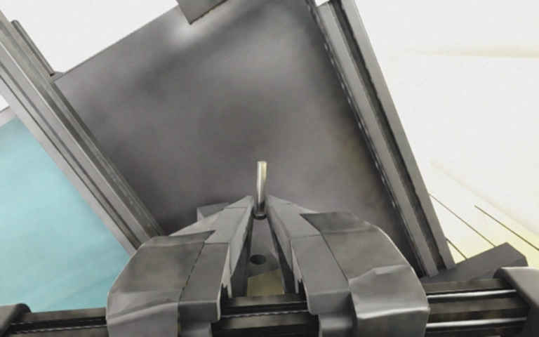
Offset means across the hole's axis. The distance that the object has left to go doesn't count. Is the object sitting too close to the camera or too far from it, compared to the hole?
Too far
